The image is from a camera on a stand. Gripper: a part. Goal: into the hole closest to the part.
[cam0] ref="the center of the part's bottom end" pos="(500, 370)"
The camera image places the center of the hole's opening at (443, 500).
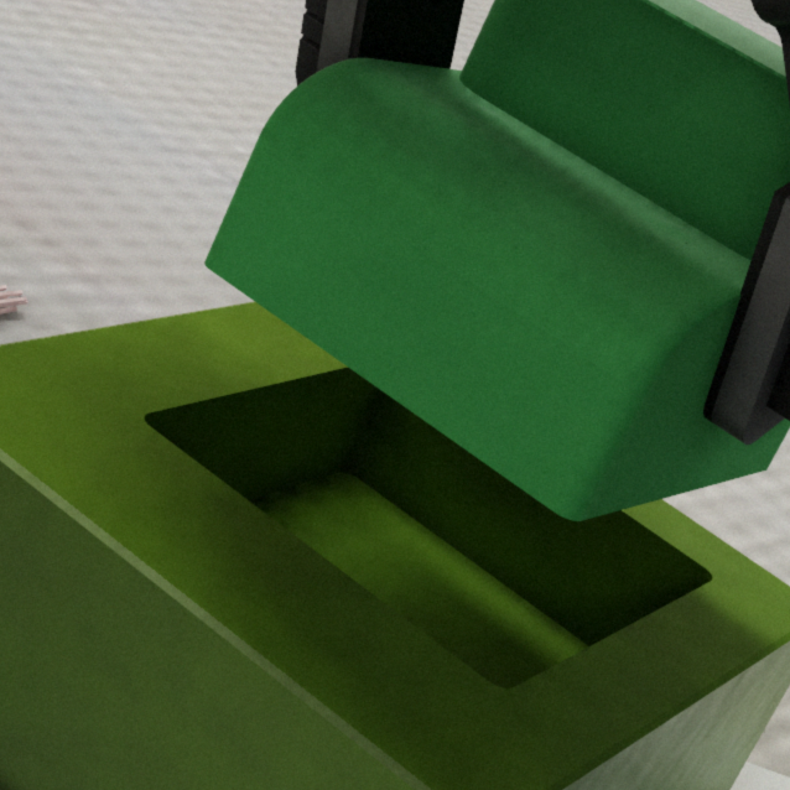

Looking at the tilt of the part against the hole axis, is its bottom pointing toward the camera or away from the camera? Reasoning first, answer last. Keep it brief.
If it were straight, the part would be seen about 69° from end-on
It's seen about 72° from end-on
Its rear end leans 72 - 69 = 3° away from the camera, so its bottom points toward the camera
=> toward
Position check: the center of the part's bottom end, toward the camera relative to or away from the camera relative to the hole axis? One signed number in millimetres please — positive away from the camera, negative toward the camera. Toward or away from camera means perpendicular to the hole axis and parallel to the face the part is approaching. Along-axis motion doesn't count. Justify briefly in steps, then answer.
Bottom at (500, 370), hole at (443, 500)
Gap along the axis ≈ 24.6 mm
Pushed straight in, it lands at (432, 514)
Its miss has a component of 16.5 px toward the camera
Scale that way ≈ 2.99 px/mm
Offset = 16.5 / 2.99 = 5.5 mm
=> -5.5
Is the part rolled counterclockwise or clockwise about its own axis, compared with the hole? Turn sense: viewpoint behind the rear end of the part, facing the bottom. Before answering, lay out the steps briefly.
Across its bottom, its midline runs from (333, 257) to (682, 493)
Matched to the hole, that would run from (330, 257) to (684, 492)
So it's rolled about 2° clockwise
=> clockwise
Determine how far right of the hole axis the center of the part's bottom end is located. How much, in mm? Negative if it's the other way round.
-0.6
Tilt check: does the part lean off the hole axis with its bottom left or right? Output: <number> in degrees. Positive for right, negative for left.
-1
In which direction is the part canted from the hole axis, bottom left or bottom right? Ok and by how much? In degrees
1 deg left
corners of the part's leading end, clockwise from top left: (196, 260), (447, 255), (772, 468), (570, 523)
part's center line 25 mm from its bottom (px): (577, 212)
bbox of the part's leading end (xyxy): [196, 255, 772, 523]
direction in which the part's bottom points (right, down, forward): [-0.42, 0.86, 0.30]
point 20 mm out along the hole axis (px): (497, 386)
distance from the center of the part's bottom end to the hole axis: 5.6 mm
